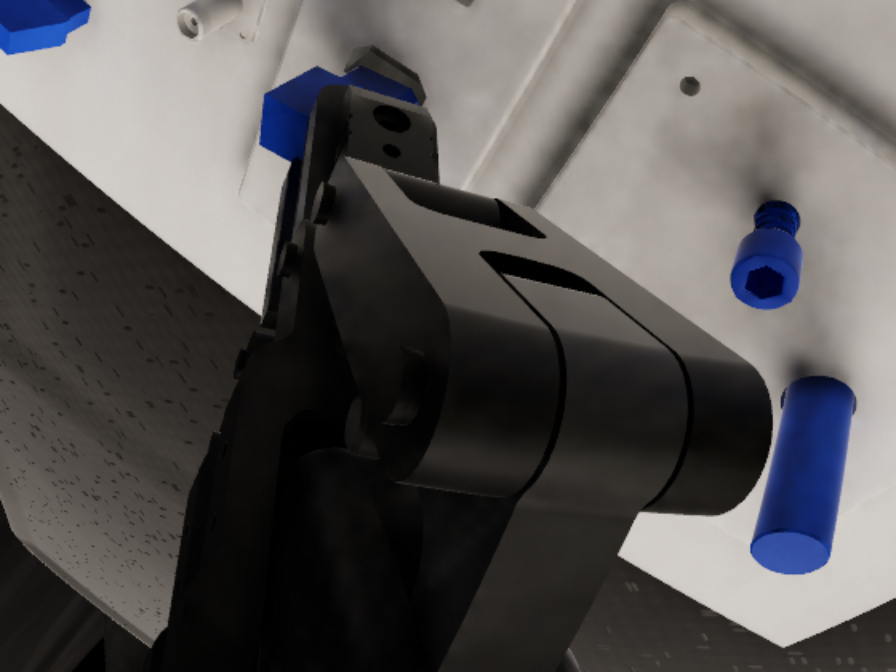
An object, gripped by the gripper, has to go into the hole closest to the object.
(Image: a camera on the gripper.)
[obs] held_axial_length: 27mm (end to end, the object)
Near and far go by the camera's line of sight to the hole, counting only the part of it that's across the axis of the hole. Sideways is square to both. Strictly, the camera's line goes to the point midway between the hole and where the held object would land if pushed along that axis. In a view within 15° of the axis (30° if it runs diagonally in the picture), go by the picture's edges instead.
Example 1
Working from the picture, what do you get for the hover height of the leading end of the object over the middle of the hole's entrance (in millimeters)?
1
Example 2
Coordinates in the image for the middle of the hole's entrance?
(386, 78)
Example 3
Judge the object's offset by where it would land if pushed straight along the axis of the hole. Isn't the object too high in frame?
No
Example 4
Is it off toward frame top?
No
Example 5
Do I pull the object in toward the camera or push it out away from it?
Pull it in toward the camera, 2 mm.
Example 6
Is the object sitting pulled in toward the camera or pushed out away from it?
Pushed out away from the camera, 2 mm.
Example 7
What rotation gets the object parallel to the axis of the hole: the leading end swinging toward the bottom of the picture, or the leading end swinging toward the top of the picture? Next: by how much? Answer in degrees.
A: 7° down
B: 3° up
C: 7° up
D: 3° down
C
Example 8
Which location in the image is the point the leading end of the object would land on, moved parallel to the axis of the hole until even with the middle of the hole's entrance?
(386, 89)
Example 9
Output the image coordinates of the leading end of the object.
(383, 92)
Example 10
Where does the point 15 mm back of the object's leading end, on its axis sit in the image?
(341, 119)
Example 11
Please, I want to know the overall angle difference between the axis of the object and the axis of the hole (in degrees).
7
